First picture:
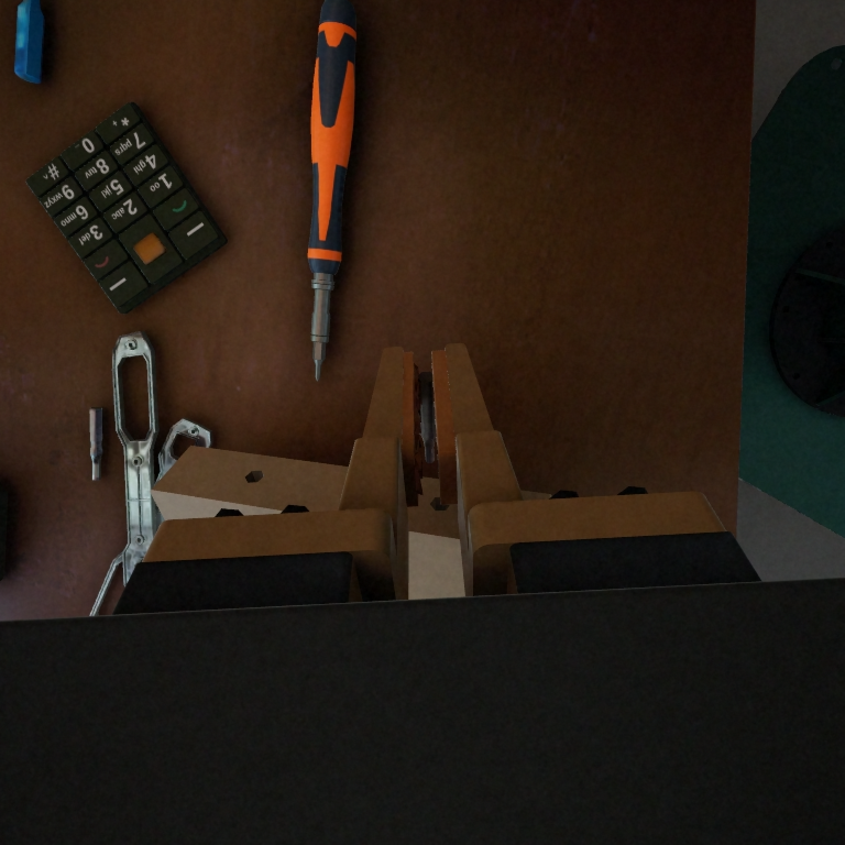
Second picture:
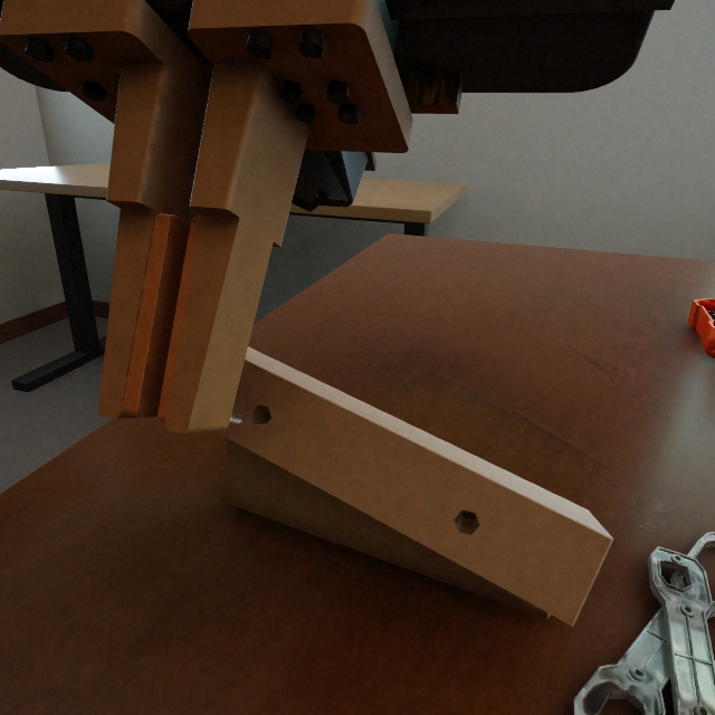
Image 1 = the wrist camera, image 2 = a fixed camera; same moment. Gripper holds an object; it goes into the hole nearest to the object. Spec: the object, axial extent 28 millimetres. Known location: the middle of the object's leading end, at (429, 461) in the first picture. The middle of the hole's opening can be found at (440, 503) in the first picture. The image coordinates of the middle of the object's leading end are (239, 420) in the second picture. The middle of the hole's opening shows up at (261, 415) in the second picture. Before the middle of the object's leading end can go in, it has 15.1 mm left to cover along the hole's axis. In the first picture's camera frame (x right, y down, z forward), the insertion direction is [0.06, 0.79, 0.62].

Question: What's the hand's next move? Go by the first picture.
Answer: Swing the object's rear end 7 degrees away from the camera, pivoting on its leading end. Shift the object 2.0 mm right and 0.5 mm towards the camera. Then push it straight in.
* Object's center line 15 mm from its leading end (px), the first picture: (428, 419)
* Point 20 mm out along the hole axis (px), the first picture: (437, 447)
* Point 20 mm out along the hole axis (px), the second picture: (221, 416)
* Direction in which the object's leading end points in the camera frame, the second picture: [0.25, 0.22, 0.94]
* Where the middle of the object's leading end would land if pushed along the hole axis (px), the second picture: (268, 419)
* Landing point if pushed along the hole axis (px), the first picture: (432, 502)
